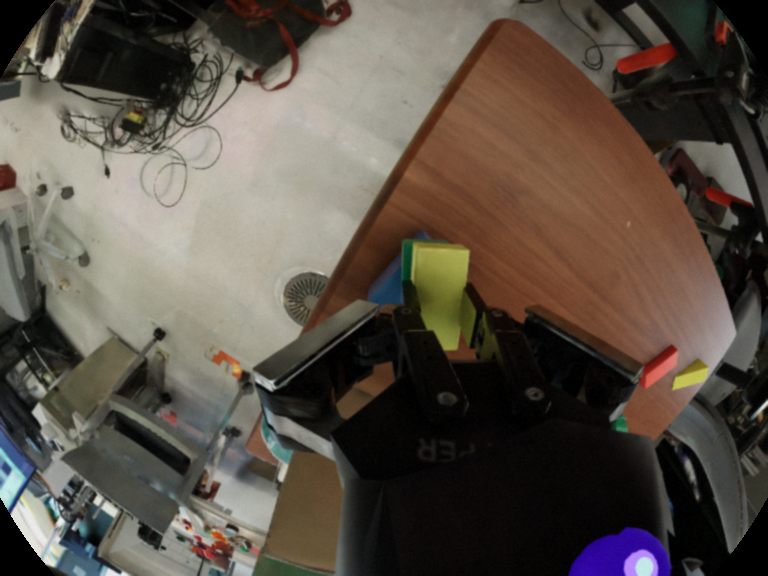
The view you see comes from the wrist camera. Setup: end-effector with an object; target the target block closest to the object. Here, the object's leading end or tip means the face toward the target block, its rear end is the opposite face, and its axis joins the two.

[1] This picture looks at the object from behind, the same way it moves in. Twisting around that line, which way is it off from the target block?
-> Clockwise.
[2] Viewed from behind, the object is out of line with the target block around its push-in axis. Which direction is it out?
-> Clockwise
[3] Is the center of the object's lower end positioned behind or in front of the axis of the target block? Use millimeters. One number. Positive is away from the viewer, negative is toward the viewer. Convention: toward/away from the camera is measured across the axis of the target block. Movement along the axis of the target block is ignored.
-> -0.6
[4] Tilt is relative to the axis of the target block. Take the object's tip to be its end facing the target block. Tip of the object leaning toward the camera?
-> No
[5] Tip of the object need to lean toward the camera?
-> Yes
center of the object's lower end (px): x=434, y=293
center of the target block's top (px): x=425, y=293
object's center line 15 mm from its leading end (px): x=438, y=302
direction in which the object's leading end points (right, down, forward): [0.00, -0.32, 0.95]
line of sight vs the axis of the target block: 24.2 degrees
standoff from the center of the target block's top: 5.6 mm
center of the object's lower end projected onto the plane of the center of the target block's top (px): x=432, y=289
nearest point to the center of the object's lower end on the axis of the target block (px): x=426, y=296
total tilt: 4.0 degrees
